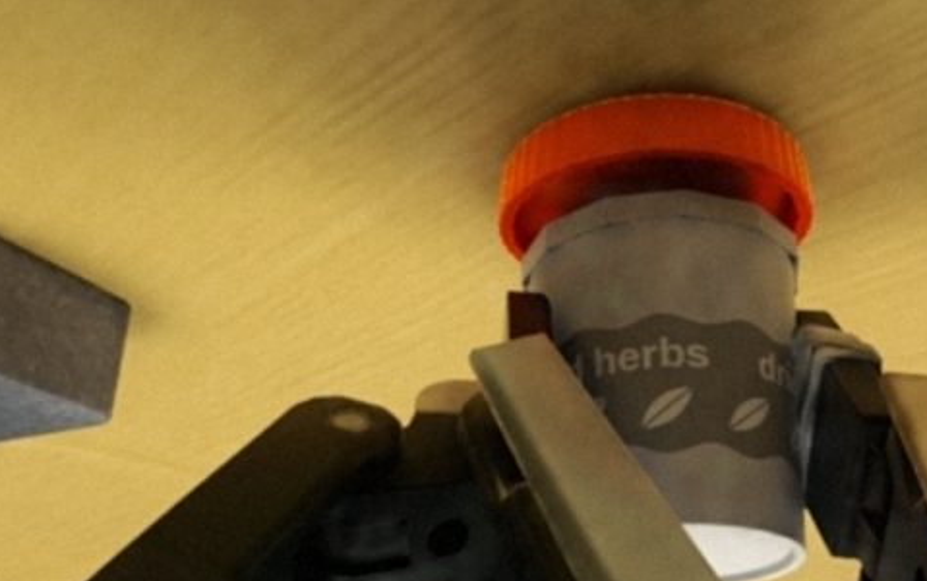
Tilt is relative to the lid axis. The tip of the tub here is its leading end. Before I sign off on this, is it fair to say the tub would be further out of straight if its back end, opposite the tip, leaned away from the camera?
No
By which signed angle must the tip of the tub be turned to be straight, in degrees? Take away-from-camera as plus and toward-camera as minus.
-4°
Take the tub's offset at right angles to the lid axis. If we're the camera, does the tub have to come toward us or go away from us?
toward us
